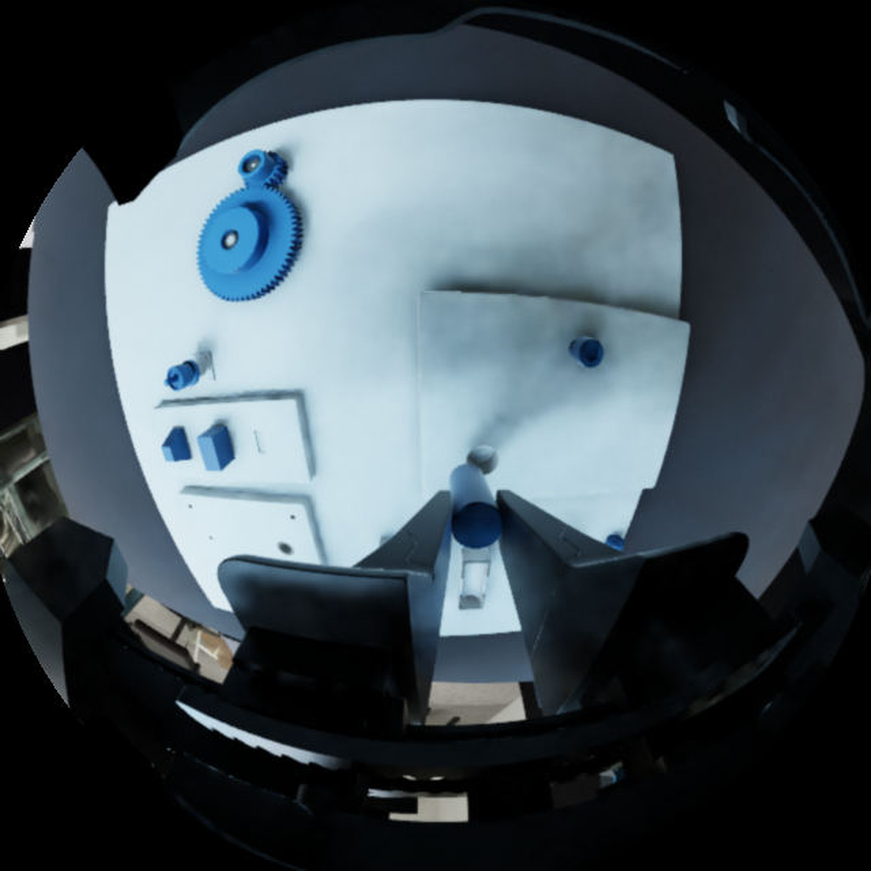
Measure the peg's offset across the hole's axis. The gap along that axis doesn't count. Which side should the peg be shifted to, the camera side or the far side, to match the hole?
The far side, 2.9 mm.
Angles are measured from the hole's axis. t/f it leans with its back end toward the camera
true
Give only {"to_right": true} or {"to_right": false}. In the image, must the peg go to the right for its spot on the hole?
{"to_right": true}
